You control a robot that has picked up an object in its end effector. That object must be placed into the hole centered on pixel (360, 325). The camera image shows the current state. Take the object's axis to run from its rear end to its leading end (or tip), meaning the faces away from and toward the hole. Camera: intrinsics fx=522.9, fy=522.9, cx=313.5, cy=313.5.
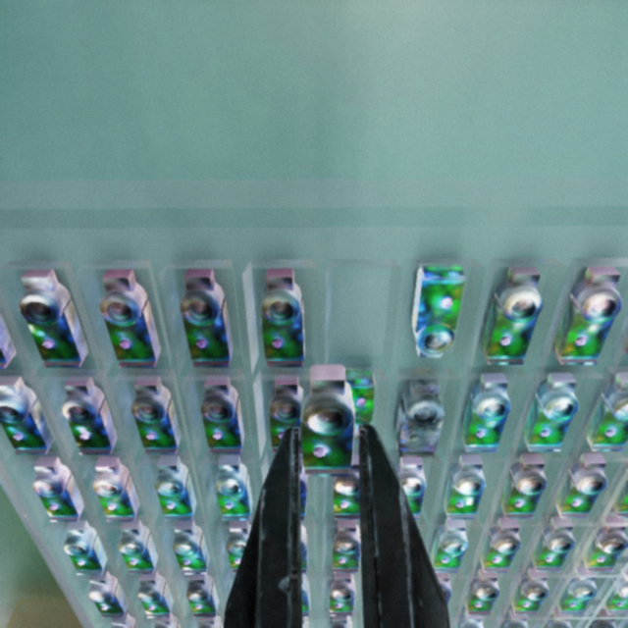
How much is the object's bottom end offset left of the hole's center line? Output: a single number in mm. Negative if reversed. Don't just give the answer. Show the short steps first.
Leading end at [327, 410], hole at [360, 325]
Gap along the axis ≈ 35.2 mm
Pushed straight in, it lands at [324, 325]
Its miss has a component of 36.3 px left
Scale that way ≈ 3.27 px/mm
Offset = 36.3 / 3.27 = 11.1 mm
Final answer: 11.1
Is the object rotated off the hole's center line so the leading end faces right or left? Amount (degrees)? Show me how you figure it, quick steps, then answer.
Leading end at [327, 410]
10 mm back along its center line: [328, 442]
If it were straight, that would be at [328, 441]
The difference has a component of 0.1 px left
At about 4.23 px/mm, that's 0.1 / 4.23 = 0.0 mm
Its rear end leans asin(0.0 / 10) = 0° that way
Final answer: 0°
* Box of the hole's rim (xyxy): [324, 267, 402, 374]
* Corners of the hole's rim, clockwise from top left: [326, 268], [402, 267], [390, 374], [324, 374]
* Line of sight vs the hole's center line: 38°
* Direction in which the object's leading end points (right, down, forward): [-0.01, -0.62, 0.79]
